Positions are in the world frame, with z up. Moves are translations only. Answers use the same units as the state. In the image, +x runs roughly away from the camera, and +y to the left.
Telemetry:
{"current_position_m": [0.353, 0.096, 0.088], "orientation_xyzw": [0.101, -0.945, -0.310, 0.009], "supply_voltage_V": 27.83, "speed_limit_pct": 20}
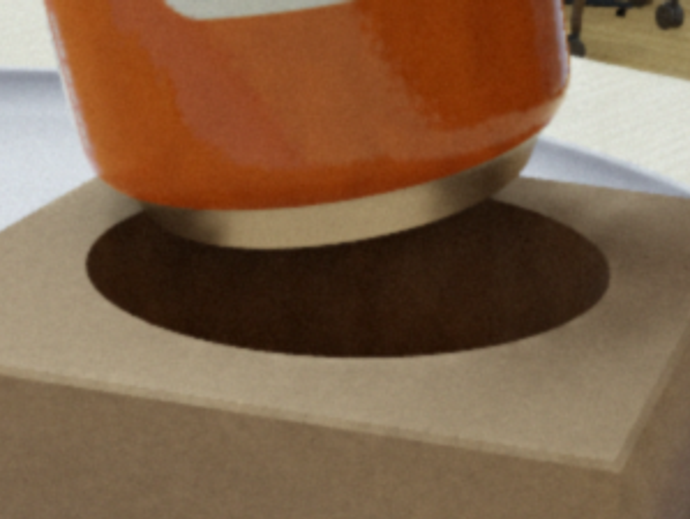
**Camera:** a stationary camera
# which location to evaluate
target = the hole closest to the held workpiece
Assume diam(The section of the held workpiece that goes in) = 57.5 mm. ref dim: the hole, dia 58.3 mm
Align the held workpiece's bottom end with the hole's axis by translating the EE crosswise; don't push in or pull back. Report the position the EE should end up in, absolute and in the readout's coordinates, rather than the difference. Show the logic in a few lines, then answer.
Now at [0.353, 0.096, 0.088]
Move by [-0.016, -0.004, 0.000]
x: 0.353 - 0.016 = 0.337
y: 0.096 - 0.004 = 0.092
z: 0.088 + 0.000 = 0.088
Final answer: [0.337, 0.092, 0.088]
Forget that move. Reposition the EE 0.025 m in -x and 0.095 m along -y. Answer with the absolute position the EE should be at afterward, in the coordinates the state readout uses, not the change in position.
[0.328, 0.001, 0.088]
